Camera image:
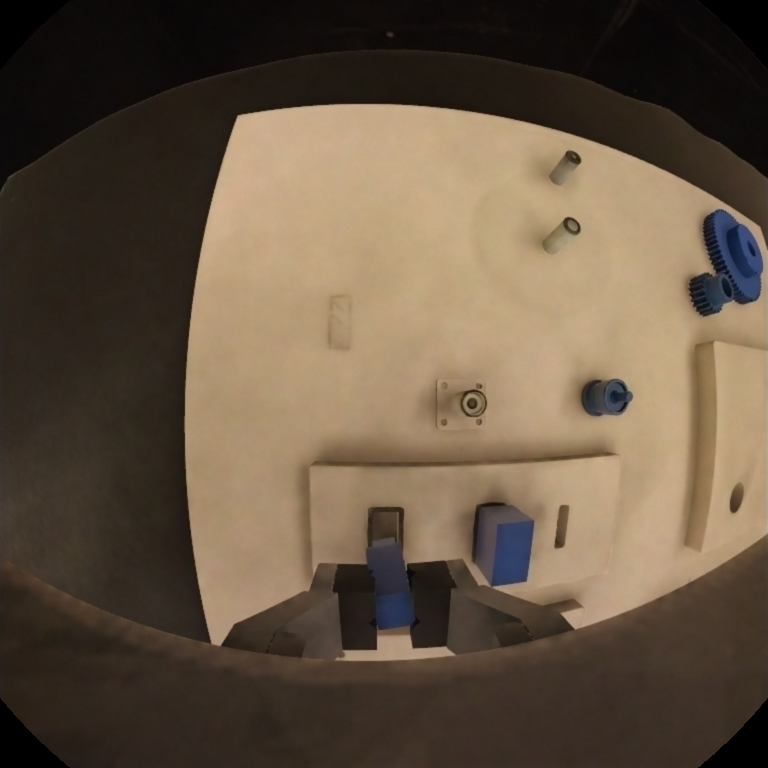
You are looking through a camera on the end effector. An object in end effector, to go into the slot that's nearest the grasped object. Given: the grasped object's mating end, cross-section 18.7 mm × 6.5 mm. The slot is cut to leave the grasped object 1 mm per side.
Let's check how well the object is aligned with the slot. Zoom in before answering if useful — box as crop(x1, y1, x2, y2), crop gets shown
crop(300, 470, 490, 660)
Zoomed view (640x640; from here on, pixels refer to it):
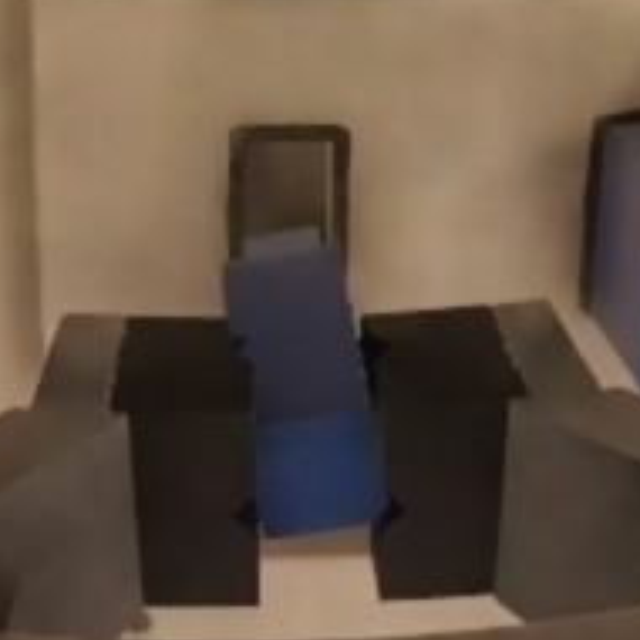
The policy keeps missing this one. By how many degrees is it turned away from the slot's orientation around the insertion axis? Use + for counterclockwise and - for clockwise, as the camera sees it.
10.8°
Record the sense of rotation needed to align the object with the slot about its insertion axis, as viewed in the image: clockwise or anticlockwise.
clockwise
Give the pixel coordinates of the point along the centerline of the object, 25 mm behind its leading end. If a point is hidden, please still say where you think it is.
(315, 466)
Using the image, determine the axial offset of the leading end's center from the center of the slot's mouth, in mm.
11.7 mm
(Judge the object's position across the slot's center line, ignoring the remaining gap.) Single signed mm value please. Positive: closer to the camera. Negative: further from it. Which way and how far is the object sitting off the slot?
-3.8
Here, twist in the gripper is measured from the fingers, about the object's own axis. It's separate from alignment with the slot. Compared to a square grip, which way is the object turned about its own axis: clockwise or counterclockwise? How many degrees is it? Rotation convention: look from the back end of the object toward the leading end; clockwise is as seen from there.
Counterclockwise, 9.6°
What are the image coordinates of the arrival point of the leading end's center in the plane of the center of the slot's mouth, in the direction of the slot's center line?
(294, 272)
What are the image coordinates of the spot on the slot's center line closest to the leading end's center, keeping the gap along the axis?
(292, 286)
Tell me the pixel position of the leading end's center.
(299, 323)
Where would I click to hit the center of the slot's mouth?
(288, 237)
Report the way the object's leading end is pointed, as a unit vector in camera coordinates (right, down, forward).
[-0.03, 0.10, 0.99]
